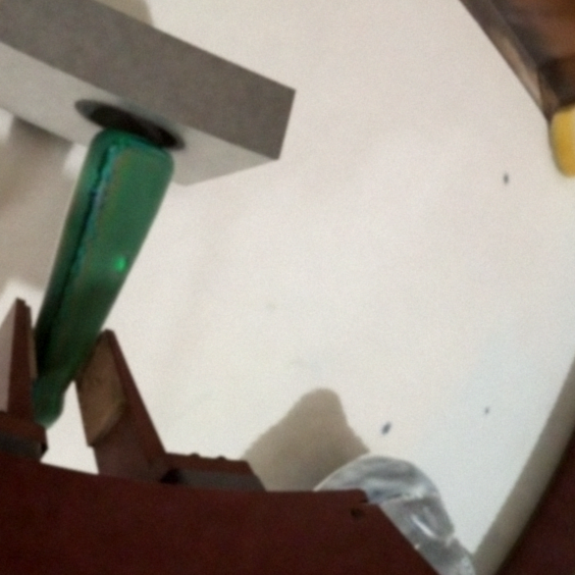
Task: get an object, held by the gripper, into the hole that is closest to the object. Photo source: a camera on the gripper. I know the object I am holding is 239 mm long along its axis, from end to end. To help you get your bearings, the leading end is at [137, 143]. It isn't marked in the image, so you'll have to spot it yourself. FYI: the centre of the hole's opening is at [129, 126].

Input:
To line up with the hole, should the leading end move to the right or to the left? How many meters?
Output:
0.0045 m left
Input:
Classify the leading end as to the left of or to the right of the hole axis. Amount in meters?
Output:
0.0045 m right
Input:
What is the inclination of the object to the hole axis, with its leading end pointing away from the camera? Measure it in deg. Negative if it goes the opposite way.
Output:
0
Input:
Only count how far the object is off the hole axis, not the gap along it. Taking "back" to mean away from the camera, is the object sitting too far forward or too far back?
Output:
too far back
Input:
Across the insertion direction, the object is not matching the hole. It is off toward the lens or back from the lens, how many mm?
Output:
Back from the lens, 7.8 mm.
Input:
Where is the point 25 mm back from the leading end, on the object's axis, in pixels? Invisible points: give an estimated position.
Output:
[113, 209]
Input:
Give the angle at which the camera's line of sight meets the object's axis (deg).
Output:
77
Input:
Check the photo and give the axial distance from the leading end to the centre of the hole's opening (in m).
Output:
0.0026
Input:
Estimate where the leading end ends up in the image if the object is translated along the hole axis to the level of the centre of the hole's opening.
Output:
[140, 136]
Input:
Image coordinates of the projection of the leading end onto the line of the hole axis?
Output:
[127, 133]
